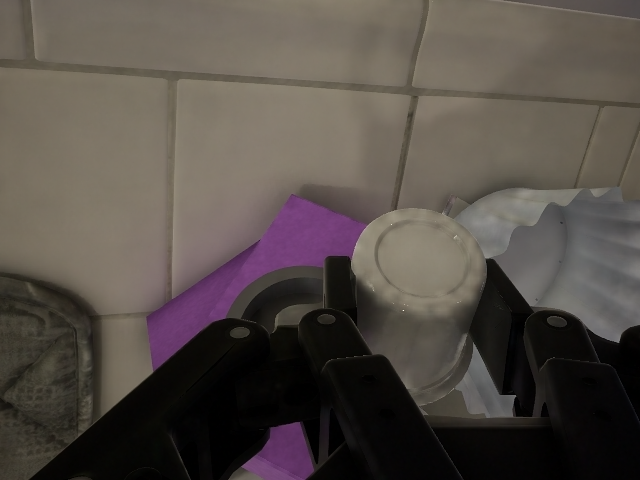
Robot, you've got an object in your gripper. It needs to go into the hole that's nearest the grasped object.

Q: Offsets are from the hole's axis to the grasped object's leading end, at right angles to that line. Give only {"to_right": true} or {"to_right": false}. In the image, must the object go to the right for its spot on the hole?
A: {"to_right": false}
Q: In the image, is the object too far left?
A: No
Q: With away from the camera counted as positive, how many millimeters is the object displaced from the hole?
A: -4 mm
